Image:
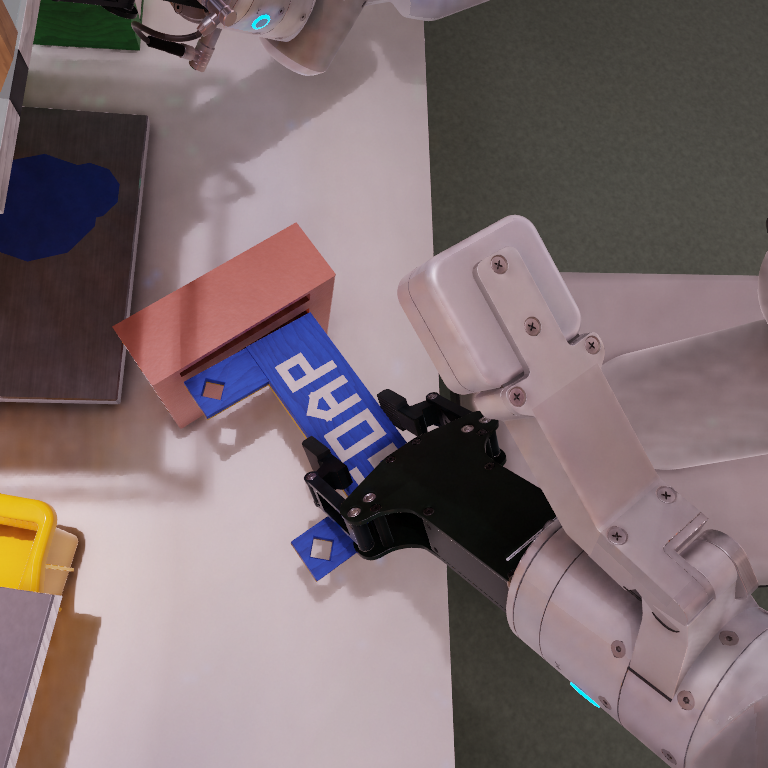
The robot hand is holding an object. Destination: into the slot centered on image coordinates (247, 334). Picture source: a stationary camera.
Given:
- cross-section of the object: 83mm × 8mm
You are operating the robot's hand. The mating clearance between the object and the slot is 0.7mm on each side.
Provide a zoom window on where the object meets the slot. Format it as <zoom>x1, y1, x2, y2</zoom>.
<zoom>130, 220, 360, 450</zoom>
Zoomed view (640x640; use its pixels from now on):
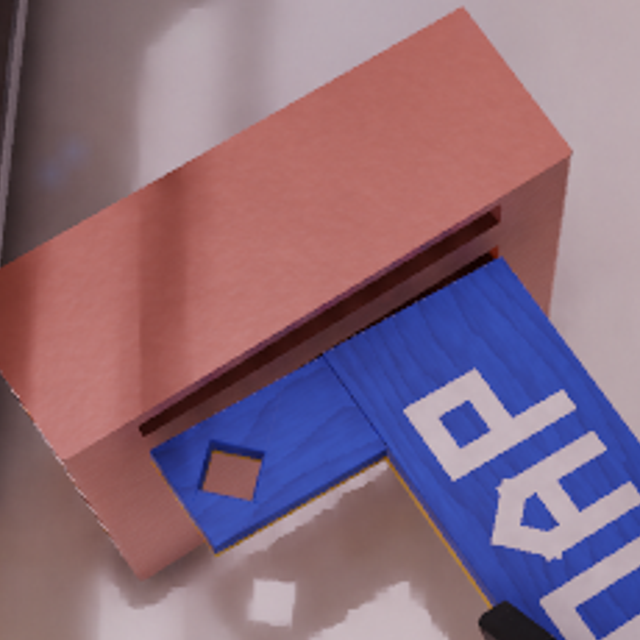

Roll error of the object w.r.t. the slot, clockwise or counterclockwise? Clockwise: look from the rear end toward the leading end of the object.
clockwise

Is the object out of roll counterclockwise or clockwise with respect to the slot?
clockwise

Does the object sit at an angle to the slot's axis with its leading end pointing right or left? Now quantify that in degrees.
0°

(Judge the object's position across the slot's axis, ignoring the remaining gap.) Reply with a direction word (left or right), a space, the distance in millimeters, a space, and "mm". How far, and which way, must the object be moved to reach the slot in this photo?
right 3.4 mm

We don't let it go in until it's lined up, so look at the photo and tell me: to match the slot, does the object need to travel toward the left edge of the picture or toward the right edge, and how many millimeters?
Toward the right edge, 3.4 mm

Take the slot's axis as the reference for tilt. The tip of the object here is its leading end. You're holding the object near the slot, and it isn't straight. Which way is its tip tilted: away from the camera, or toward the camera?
away

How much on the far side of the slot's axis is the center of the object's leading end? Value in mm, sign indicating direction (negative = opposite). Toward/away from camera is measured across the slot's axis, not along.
9.4

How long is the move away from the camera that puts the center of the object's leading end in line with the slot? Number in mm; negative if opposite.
-9.4

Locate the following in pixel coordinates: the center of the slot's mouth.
(326, 319)

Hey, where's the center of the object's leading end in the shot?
(332, 356)

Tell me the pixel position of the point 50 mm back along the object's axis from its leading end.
(469, 550)

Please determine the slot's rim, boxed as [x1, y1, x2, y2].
[138, 203, 501, 434]

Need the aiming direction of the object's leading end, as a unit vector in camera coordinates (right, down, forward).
[-0.59, -0.78, 0.20]
